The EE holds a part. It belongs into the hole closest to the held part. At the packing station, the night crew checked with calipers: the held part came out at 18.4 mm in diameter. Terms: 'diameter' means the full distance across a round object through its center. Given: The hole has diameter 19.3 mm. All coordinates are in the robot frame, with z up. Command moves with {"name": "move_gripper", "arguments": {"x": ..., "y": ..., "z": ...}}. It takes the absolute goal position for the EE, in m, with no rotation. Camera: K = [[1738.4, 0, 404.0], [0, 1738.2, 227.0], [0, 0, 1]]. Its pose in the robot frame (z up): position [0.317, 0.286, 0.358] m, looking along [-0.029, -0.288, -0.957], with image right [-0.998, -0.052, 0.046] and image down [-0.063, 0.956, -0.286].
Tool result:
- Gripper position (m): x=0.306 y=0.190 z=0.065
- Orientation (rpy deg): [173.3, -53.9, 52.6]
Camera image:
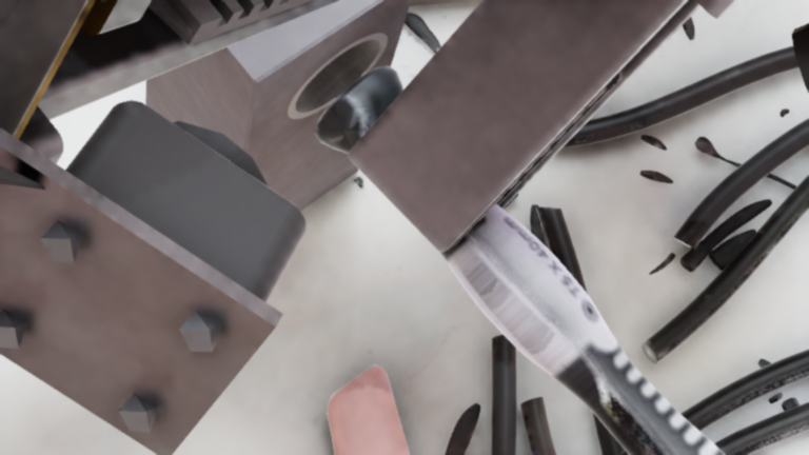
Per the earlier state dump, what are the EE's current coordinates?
x=0.306 y=0.190 z=0.065
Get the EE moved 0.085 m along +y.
{"name": "move_gripper", "arguments": {"x": 0.306, "y": 0.275, "z": 0.065}}
